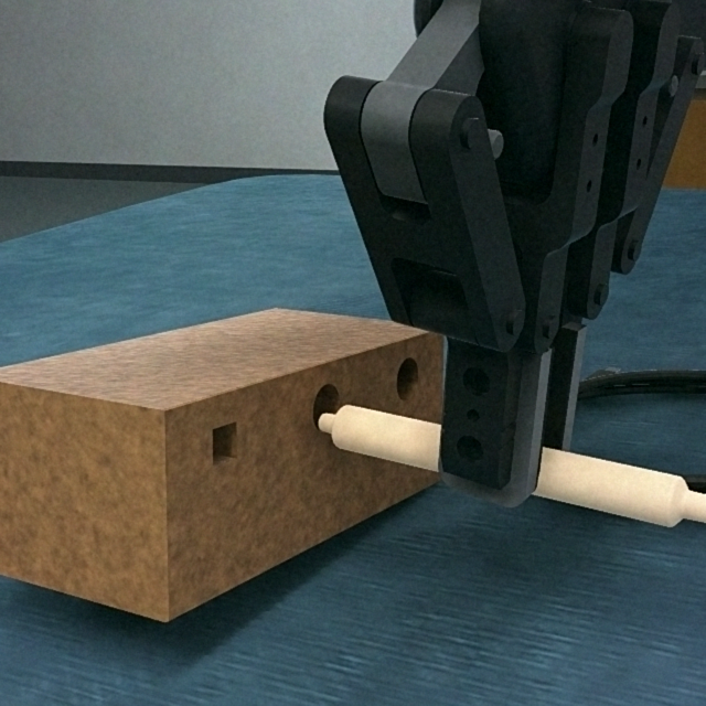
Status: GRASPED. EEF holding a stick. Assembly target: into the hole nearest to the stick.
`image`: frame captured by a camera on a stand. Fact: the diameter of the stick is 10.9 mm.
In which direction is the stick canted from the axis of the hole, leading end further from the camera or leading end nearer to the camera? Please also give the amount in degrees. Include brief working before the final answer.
If it were straight, the stick would be seen about 58° from end-on
It's seen about 58° from end-on
Its back end leans 58 - 58 = 0°
Answer: 0°
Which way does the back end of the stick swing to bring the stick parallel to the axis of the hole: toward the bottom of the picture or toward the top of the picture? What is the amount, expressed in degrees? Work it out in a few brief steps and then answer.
Leading end at [321, 421]
50 mm back along its center line: [501, 462]
If it were straight, that would be at [503, 451]
The difference has a component of 11.2 px toward the bottom of the picture
At about 4.35 px/mm, that's 11.2 / 4.35 = 2.6 mm
Its back end leans asin(2.6 / 50) = 3° that way, so its leading end points toward the top of the picture
Answer: Up, 3°
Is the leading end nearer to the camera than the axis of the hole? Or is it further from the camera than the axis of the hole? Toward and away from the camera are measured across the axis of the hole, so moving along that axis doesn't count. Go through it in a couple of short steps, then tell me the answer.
Leading end at [321, 421], hole at [326, 408]
Gap along the axis ≈ 2.7 mm
Pushed straight in, it lands at [312, 420]
Its miss has a component of 11.6 px nearer to the camera
Scale that way ≈ 2.1 px/mm
Offset = 11.6 / 2.1 = 5.5 mm
Answer: Nearer
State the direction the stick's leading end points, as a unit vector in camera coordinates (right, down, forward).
[-0.84, -0.16, 0.52]
